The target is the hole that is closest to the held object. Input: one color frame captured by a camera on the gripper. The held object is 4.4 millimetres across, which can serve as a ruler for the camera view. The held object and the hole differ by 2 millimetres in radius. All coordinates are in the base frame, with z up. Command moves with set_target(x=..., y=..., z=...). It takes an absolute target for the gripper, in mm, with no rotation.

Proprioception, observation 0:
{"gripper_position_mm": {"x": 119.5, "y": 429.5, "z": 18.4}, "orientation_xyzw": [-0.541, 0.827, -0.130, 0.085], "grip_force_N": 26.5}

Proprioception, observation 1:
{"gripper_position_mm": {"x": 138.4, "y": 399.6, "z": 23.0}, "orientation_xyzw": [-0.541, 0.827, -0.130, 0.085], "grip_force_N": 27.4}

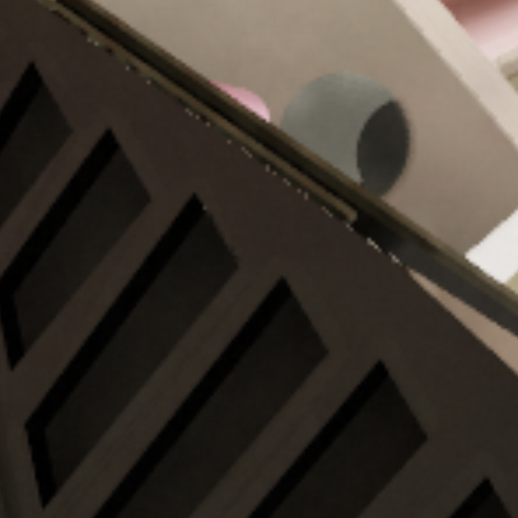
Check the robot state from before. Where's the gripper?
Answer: {"x": 138.4, "y": 399.6, "z": 23.0}
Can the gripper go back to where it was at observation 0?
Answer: set_target(x=119.5, y=429.5, z=18.4)
